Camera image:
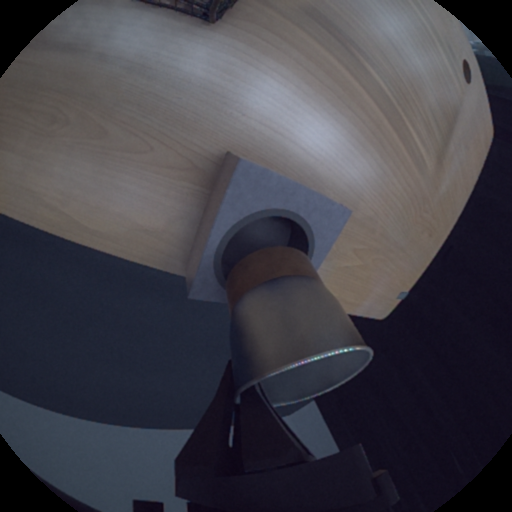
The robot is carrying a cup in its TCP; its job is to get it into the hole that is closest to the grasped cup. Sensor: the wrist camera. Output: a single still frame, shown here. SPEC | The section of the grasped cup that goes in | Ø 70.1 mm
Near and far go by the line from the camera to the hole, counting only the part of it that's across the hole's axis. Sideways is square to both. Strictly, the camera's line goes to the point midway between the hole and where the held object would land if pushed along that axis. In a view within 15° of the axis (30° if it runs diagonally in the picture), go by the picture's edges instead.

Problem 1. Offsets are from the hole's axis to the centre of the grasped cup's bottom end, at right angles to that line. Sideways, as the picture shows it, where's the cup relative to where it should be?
Too far left

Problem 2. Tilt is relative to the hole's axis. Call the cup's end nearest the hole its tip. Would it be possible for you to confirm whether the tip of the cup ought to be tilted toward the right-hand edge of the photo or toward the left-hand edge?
It ought to be tilted toward the left-hand edge.

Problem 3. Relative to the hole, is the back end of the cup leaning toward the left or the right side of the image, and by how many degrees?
Toward the left side, 7.1 degrees

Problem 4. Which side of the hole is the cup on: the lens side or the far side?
the far side
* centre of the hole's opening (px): [267, 259]
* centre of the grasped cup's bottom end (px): [270, 283]
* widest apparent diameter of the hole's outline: 94 px
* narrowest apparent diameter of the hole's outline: 71 px
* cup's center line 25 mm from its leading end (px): [279, 308]
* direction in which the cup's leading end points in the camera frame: [-0.19, -0.60, 0.78]
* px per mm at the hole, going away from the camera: 1.0
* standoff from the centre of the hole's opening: 12.4 mm
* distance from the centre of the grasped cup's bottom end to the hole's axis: 13.5 mm
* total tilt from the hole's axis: 7.1°
